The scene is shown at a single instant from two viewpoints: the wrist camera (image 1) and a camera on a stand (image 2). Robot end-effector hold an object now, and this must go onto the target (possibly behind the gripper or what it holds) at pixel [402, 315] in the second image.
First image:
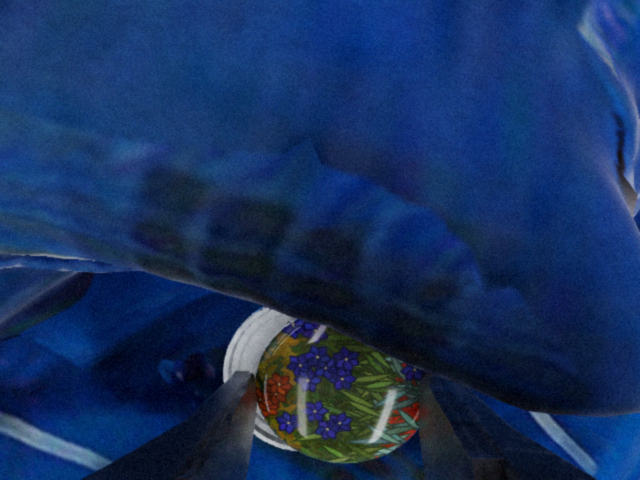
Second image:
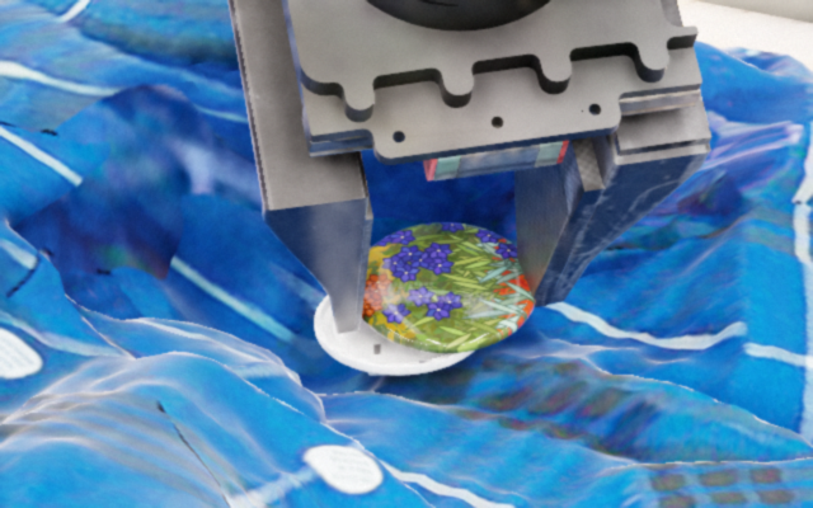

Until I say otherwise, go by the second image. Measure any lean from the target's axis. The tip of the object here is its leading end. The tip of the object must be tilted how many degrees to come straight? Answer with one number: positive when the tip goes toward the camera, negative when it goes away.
+10.1°
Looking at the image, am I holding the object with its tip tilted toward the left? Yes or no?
Yes
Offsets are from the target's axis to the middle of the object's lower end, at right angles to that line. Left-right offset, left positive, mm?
-10.3 mm
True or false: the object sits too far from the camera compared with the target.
True
